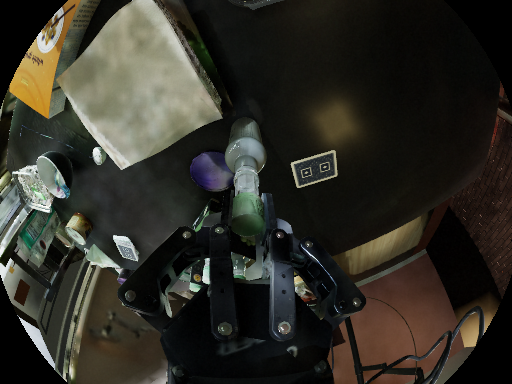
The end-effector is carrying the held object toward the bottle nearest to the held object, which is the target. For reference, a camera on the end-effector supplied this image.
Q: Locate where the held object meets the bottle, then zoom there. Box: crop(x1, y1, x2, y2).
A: crop(200, 150, 300, 250)
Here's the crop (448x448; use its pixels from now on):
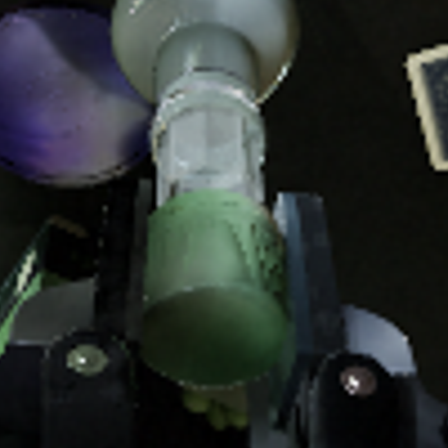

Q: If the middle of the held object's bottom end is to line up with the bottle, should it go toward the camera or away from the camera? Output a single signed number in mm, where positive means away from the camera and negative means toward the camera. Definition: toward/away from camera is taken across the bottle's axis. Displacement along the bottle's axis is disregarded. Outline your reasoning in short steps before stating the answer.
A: Leading end at (211, 243), bottle at (209, 203)
Gap along the axis ≈ 15.3 mm
Pushed straight on, it lands at (209, 188)
Its miss has a component of 15.2 px toward the camera
Scale that way ≈ 4.01 px/mm
Offset = 15.2 / 4.01 = 3.8 mm
Final answer: 3.8
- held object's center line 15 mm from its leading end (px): (212, 306)
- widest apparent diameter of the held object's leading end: 142 px
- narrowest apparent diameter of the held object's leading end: 104 px
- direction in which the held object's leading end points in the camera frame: [-0.05, -0.63, 0.78]
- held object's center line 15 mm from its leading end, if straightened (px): (213, 306)
